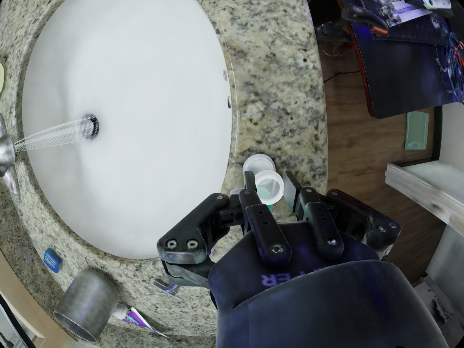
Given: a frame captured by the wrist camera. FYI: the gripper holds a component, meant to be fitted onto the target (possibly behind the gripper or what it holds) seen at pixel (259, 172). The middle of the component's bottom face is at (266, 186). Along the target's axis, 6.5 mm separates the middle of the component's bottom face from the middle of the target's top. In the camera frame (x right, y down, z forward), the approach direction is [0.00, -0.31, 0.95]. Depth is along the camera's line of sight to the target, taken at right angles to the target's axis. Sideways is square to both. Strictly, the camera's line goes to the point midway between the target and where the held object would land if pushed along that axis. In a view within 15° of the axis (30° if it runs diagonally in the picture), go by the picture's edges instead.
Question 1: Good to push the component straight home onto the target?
Not yet. Move the component 13.2 mm towards the camera. Then push it straight on.
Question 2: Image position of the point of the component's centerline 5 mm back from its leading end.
(267, 188)
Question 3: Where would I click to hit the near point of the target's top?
(253, 159)
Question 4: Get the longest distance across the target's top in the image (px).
29 px
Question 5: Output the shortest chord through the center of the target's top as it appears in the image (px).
27 px
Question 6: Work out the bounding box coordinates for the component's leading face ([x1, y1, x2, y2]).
[249, 170, 283, 201]
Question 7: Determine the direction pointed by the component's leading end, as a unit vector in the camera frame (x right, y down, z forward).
[0.00, -0.32, 0.95]
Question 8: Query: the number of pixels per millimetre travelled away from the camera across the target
1.0
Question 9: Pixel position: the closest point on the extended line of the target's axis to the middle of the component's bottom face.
(260, 174)
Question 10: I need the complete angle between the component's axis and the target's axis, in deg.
0 degrees
